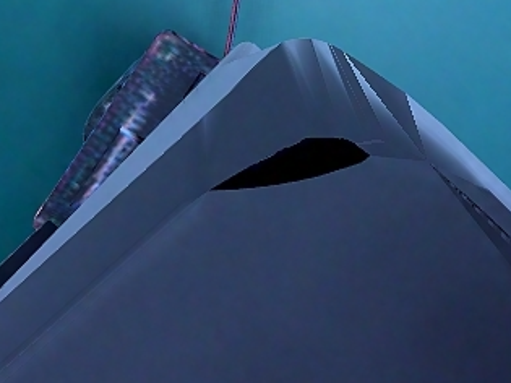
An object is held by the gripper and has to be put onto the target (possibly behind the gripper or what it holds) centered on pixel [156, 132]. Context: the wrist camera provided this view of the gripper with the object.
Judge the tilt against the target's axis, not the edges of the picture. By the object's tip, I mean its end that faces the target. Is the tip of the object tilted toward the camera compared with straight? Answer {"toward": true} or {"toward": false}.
{"toward": true}
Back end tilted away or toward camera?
away
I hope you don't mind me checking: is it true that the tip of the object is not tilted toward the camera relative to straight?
No
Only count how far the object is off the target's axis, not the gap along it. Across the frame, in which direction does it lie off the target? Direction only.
right
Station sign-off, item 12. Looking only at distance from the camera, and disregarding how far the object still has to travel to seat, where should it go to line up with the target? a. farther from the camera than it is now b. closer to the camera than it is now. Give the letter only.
a
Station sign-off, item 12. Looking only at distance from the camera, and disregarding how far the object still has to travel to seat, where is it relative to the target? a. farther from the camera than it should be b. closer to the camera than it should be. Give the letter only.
b
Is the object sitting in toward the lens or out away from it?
in
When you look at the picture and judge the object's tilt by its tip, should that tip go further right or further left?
The tip should go further left.
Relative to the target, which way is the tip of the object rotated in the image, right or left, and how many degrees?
Right, 4 degrees
